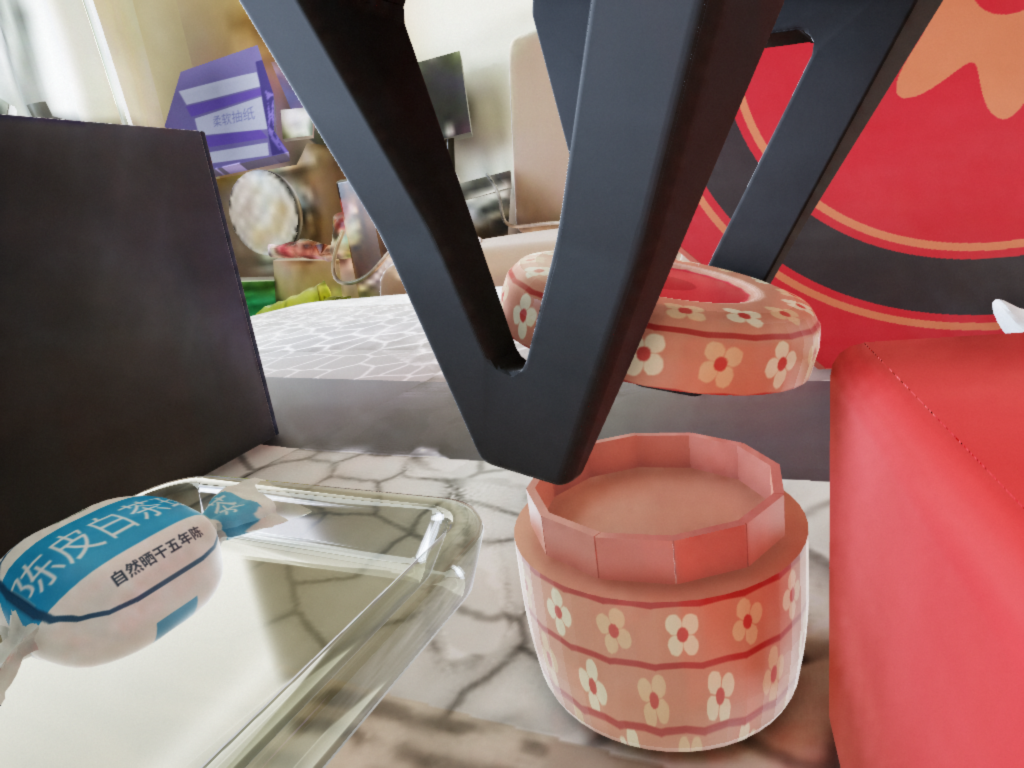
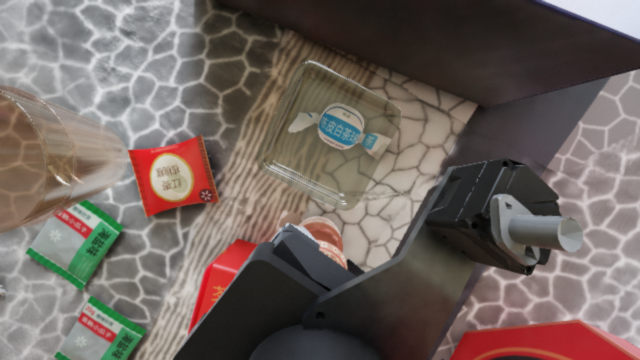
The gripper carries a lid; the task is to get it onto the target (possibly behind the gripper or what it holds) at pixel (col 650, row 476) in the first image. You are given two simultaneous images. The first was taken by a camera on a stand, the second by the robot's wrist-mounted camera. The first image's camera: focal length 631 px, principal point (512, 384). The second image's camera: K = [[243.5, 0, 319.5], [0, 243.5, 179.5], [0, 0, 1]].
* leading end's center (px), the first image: (649, 334)
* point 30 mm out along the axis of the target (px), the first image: (634, 287)
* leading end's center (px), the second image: (316, 265)
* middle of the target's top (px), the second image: (316, 251)
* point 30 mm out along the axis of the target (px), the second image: (315, 268)
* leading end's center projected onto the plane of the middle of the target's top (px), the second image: (317, 252)
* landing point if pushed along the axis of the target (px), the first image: (659, 473)
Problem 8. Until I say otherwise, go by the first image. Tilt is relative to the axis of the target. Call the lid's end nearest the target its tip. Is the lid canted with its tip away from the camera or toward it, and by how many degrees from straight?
Tip away from the camera, 3°
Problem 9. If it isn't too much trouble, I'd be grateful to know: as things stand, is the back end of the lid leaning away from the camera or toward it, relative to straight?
Toward
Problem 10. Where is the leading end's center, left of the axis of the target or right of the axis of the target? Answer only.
right
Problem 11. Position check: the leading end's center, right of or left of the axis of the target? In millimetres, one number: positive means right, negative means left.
2
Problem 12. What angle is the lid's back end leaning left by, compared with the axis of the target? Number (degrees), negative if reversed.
-15
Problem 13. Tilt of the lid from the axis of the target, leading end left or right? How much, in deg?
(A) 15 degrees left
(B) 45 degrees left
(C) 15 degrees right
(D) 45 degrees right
A
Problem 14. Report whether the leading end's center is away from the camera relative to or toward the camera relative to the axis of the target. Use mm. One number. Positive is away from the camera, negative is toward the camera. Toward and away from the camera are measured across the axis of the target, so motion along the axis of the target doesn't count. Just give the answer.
1
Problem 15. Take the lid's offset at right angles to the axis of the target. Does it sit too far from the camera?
Yes.
